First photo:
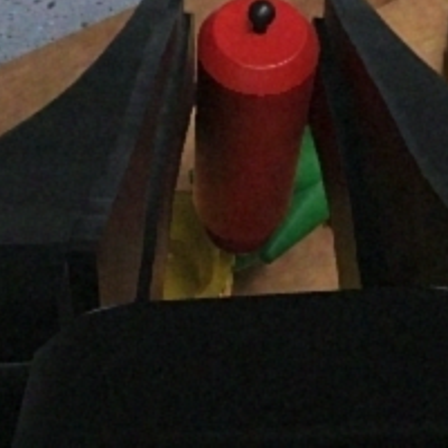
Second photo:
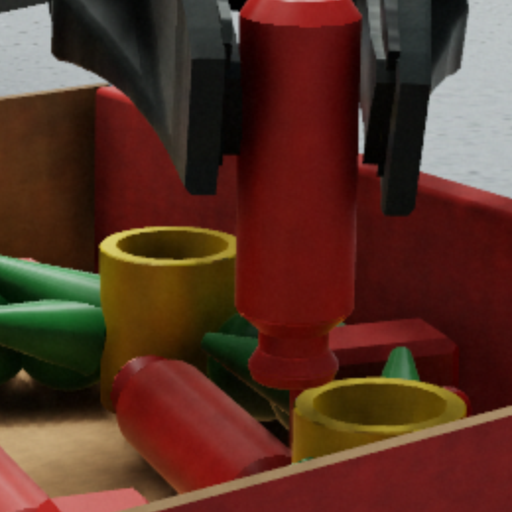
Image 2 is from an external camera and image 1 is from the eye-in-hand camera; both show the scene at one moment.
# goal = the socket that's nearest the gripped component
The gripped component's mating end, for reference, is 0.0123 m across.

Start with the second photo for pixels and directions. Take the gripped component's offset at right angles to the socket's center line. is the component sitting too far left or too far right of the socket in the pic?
too far left
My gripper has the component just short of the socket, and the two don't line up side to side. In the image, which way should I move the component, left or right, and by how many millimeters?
Right, 12 mm
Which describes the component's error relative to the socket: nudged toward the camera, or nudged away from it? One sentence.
It's nudged toward the camera.
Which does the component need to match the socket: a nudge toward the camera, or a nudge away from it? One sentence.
It needs a nudge away from the camera.
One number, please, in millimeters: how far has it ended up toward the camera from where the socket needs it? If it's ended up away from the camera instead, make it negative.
+4 mm
